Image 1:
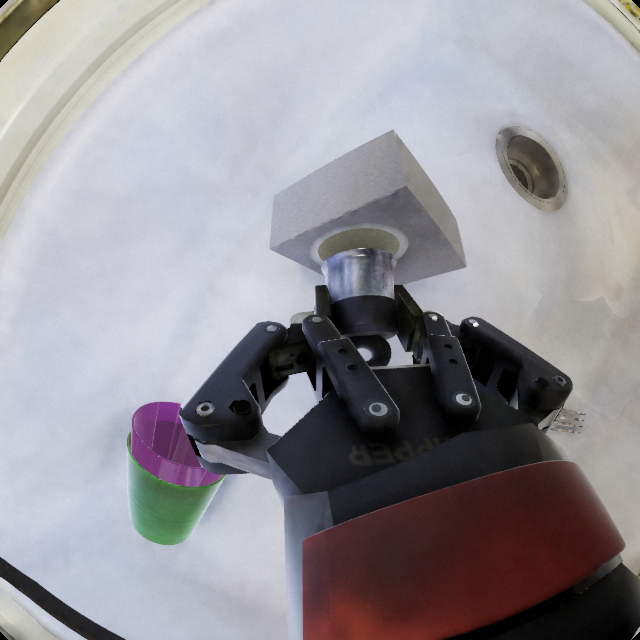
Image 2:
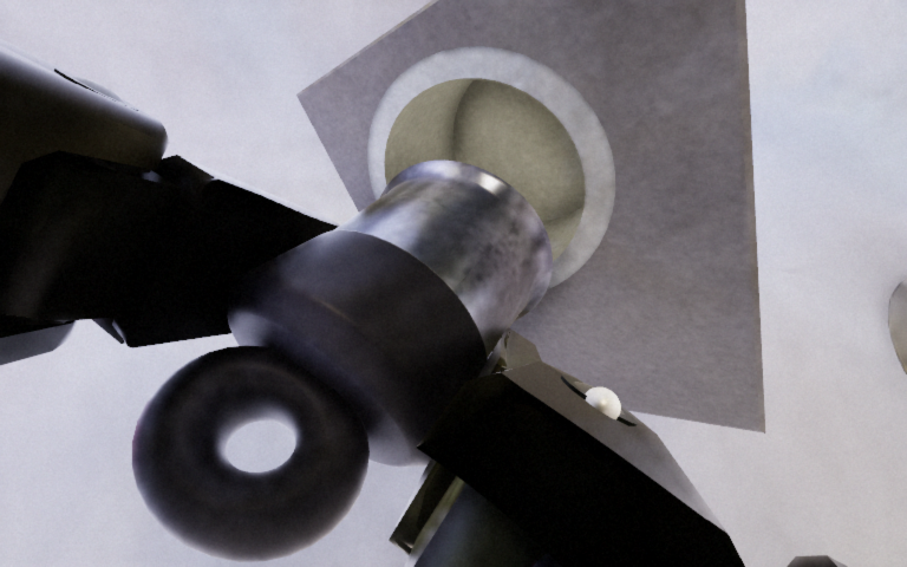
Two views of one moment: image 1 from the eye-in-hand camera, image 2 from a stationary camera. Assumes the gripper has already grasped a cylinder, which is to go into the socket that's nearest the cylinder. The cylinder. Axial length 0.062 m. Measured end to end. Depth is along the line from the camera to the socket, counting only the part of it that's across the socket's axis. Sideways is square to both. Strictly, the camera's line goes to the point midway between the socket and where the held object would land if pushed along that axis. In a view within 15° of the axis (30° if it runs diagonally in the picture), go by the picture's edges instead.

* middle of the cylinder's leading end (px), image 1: (358, 266)
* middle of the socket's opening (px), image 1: (358, 250)
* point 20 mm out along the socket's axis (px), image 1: (361, 284)
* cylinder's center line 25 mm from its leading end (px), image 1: (361, 308)
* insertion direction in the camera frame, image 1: [-0.01, -0.96, 0.29]
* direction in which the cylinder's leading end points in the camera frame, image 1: [-0.01, -0.96, 0.29]
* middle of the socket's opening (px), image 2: (471, 194)
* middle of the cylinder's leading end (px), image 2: (456, 251)
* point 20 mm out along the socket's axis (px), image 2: (414, 243)
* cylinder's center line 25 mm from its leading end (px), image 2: (385, 324)
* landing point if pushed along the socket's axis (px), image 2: (462, 244)
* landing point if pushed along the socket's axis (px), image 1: (358, 261)
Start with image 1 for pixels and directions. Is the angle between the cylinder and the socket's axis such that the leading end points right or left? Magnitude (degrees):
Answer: 0°
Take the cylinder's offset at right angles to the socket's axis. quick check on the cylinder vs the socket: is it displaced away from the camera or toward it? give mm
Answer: away from the camera, 12.8 mm
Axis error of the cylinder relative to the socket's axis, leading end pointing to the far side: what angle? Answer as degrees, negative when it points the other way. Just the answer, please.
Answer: 0
